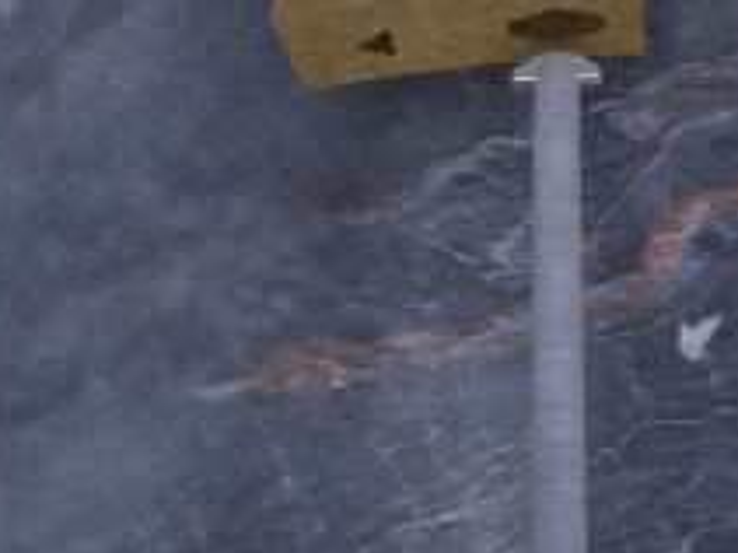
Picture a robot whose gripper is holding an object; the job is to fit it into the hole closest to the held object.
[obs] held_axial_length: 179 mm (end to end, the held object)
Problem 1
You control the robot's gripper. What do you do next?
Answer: It's lined up and straight, so guide it straight in.

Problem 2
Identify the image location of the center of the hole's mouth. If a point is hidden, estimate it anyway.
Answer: [556, 25]

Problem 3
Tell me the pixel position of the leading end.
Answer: [556, 55]

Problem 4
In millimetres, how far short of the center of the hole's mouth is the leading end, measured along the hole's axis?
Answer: 7 mm

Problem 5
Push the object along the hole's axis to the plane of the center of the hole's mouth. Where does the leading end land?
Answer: [556, 26]

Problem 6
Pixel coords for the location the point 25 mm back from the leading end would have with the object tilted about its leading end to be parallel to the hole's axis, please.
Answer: [558, 166]
